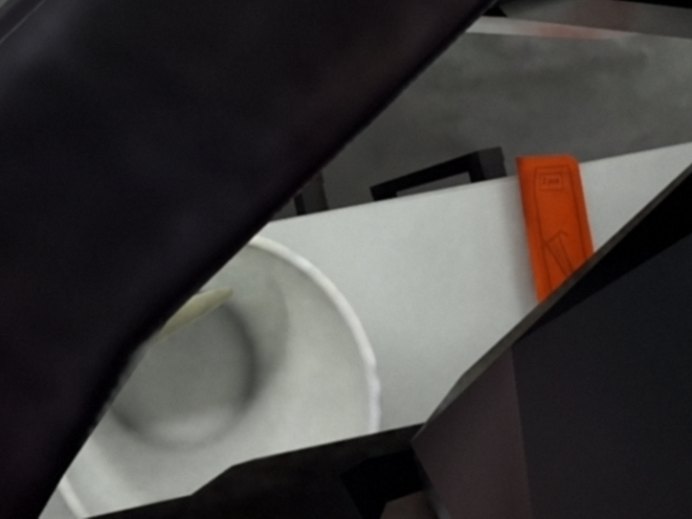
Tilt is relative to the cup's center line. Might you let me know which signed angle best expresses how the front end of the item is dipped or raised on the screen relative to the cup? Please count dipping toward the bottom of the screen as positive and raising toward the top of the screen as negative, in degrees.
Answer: -9.2°

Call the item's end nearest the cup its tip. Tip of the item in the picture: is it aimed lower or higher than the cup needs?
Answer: higher

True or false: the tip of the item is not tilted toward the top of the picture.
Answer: False

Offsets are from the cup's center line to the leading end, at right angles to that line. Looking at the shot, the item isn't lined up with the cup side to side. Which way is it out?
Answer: Right

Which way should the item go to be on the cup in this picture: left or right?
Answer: left

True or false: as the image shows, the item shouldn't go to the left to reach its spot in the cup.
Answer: False

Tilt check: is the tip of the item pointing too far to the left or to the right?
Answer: right

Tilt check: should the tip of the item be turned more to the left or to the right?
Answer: left

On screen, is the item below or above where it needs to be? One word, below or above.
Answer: above

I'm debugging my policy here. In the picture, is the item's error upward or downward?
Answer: Upward

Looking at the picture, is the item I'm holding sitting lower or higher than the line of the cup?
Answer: higher
